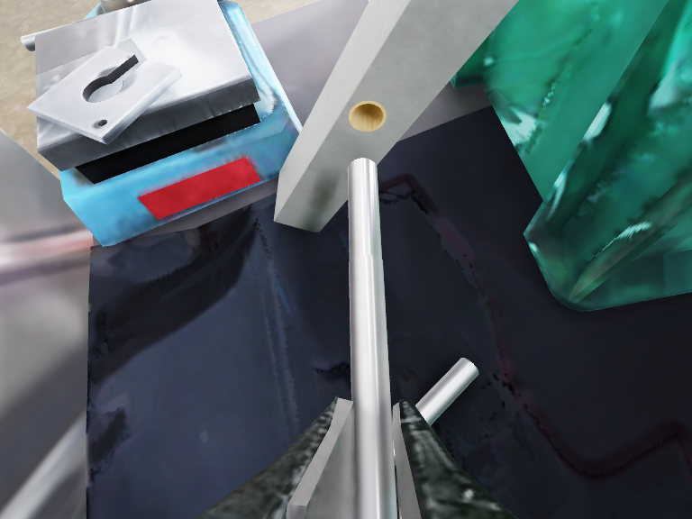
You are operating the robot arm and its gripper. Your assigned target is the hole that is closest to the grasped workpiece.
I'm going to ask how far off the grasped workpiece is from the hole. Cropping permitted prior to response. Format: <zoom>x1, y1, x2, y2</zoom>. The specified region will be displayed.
<zoom>230, 70, 440, 280</zoom>
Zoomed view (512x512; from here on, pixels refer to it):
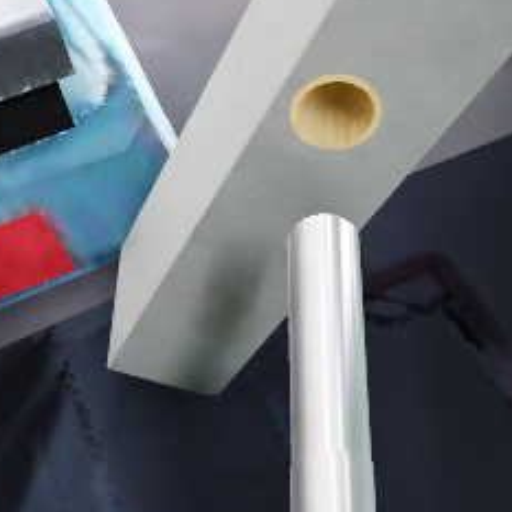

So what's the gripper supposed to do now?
Swing the grasped workpiece's tail end 6 degrees nearer to the camera, pivoting on its leading end. Move the grasped workpiece 2.3 mm to the right and 1.7 mm nearer to the camera. Then push it straight in.

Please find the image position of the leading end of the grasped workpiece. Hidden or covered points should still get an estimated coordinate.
(323, 233)

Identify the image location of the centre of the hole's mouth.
(335, 113)

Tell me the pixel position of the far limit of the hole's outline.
(336, 144)

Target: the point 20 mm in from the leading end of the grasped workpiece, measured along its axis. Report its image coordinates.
(327, 359)

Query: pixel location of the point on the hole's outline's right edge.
(374, 111)

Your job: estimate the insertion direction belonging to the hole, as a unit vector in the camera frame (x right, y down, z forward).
[0.01, -0.88, 0.47]

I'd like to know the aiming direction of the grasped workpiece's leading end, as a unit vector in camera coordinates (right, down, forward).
[-0.01, -0.93, 0.37]

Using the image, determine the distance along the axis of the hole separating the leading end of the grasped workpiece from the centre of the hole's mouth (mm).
21.8

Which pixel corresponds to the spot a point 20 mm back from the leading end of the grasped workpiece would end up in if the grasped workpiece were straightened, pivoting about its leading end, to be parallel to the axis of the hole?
(325, 350)

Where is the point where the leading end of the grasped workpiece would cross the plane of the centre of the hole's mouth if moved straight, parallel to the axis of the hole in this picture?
(320, 123)

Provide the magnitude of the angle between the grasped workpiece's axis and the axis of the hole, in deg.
6
